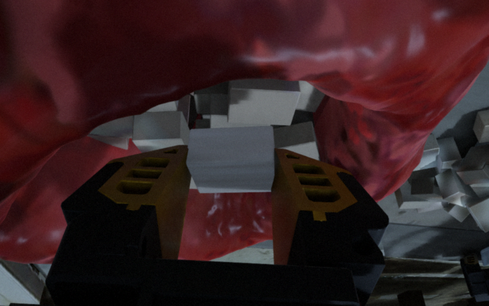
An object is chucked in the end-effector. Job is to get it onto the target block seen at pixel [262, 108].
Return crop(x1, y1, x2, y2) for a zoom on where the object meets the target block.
crop(90, 0, 350, 260)
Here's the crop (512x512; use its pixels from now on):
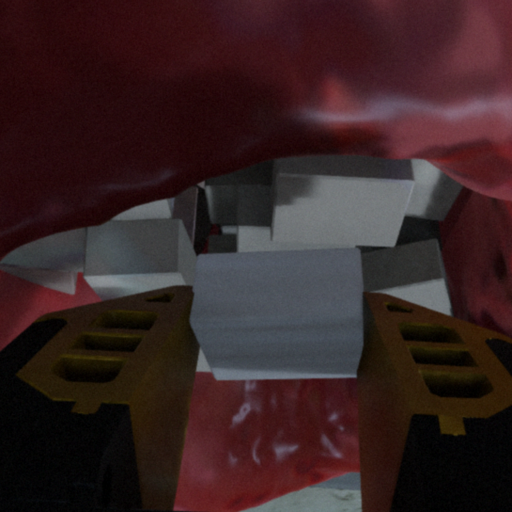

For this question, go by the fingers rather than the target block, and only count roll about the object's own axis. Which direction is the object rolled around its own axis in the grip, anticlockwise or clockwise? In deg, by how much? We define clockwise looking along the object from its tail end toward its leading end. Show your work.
Across its leading end, its midline runs from [210, 287] to [363, 282]
Square in the fingers, that would run from [208, 280] to [362, 289]
So it's rolled about 9° anticlockwise
Answer: Anticlockwise, 9°

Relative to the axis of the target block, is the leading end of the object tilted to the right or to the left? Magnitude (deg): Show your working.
Leading end at [285, 284]
10 mm back along its center line: [283, 321]
If it were straight, that would be at [286, 321]
The difference has a component of 2.6 px to the left
At about 4.49 px/mm, that's 2.6 / 4.49 = 0.6 mm
Its tail end leans asin(0.6 / 10) = 3° that way, so its leading end points to the right
Answer: Right, 3°

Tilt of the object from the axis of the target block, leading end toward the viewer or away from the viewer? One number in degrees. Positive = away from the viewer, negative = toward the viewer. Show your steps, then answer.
If it were straight, the object would be seen about 54° from end-on
It's seen about 56° from end-on
Its tail end leans 56 - 54 = 2° away from the viewer, so its leading end points toward the viewer
Answer: -2

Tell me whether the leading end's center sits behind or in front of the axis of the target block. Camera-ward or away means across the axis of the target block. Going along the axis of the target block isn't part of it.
In front

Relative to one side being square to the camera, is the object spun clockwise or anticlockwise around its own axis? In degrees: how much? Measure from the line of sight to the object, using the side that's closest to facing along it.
Anticlockwise, 10°

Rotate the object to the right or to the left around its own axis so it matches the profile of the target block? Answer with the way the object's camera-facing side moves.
Right

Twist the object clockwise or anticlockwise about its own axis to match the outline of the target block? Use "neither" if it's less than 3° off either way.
Clockwise

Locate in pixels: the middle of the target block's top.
[339, 213]

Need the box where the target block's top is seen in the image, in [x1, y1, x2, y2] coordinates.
[269, 174, 416, 248]

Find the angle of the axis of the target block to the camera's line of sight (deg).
49°

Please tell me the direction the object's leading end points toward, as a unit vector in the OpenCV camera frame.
[0.04, -0.84, 0.55]

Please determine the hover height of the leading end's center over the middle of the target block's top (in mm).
32.0 mm

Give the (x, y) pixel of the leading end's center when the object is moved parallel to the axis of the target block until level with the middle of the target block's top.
[284, 182]

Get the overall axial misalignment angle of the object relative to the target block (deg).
4°
